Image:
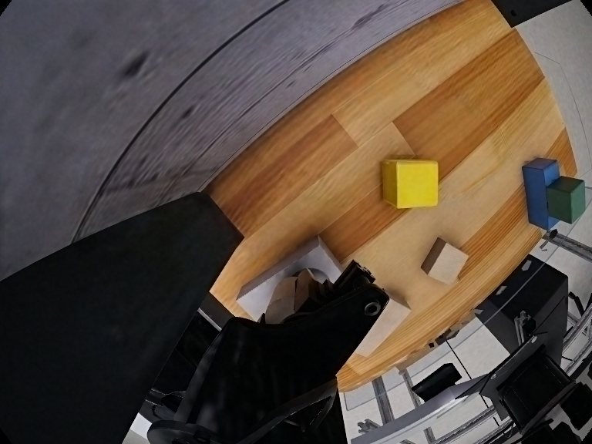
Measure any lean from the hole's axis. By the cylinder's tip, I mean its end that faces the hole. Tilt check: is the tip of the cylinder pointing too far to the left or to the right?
right
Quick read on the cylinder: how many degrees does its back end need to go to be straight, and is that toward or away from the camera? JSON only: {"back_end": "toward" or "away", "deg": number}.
{"back_end": "away", "deg": 6.7}
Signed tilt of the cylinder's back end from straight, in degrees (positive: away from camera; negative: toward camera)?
-6.7°
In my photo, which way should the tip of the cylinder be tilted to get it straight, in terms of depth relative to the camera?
Toward the camera
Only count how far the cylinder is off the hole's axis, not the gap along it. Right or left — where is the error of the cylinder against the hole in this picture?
Left
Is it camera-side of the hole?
No.
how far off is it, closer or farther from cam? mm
farther, 1.3 mm
